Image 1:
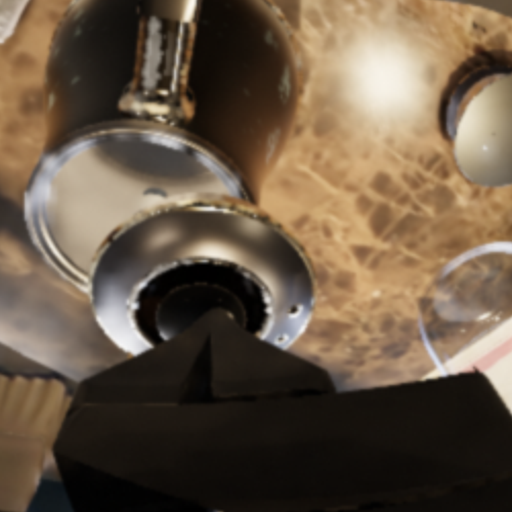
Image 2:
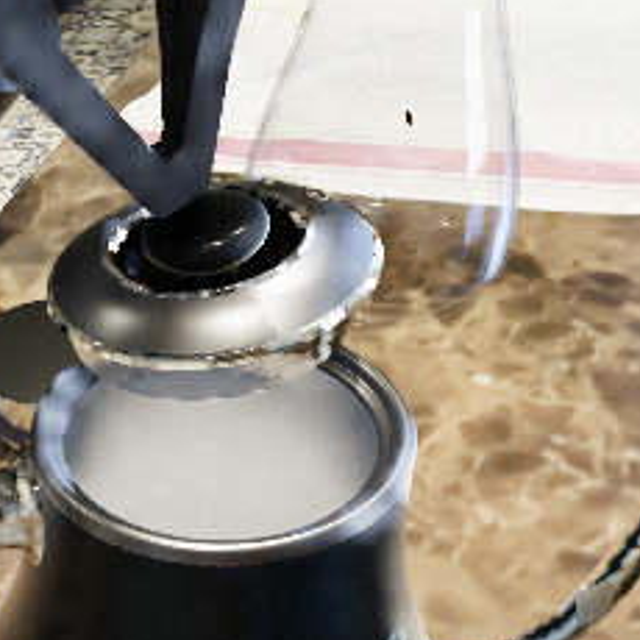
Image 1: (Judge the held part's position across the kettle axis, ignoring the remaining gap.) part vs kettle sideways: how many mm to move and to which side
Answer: 26.1 mm, left
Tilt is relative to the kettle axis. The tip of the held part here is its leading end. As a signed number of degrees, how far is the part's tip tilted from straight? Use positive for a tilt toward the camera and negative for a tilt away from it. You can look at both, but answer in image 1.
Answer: -5.9°
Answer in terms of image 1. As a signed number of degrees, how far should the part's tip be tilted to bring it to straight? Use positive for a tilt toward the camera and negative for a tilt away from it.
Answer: +5.9°
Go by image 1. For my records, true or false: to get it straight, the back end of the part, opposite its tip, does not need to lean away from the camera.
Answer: False
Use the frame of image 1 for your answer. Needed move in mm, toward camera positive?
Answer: 4.2 mm
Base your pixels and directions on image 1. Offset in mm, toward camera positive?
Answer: -4.2 mm
